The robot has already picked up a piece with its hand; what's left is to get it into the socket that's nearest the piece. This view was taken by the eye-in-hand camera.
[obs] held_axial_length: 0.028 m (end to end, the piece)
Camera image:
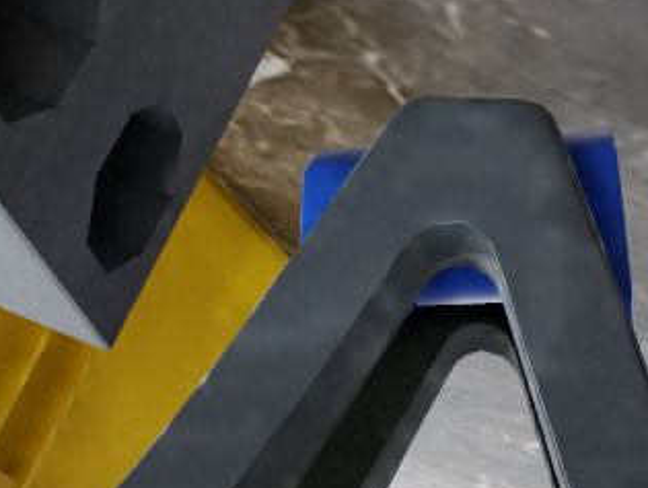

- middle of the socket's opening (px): [137, 186]
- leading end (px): [320, 246]
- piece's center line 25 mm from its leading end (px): [589, 231]
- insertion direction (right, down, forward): [-0.89, -0.25, 0.38]
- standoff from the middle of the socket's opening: 23 mm
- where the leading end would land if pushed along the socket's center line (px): [117, 175]
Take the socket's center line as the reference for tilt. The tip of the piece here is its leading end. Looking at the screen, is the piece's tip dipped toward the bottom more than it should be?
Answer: Yes
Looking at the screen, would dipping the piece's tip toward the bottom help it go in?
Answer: No
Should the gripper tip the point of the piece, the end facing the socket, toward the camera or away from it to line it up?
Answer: Away from it
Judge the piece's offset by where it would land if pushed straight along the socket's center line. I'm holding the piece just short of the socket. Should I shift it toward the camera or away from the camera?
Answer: I should shift it away from the camera.
